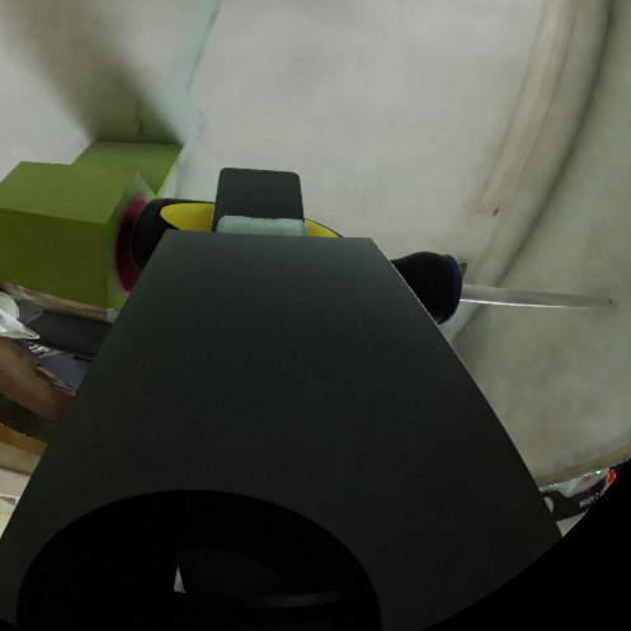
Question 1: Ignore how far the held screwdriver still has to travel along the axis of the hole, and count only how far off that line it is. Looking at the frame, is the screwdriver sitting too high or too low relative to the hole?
Too high
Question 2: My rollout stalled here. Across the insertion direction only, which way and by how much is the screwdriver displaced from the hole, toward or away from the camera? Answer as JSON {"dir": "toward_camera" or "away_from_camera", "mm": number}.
{"dir": "toward_camera", "mm": 3.6}
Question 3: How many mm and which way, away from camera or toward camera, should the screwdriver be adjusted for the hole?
3.6 mm away from the camera.
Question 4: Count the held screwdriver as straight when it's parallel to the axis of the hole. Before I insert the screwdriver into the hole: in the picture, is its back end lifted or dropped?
Dropped
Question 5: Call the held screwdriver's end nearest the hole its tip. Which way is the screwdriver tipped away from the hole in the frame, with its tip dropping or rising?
rising
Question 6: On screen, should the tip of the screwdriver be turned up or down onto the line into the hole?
down
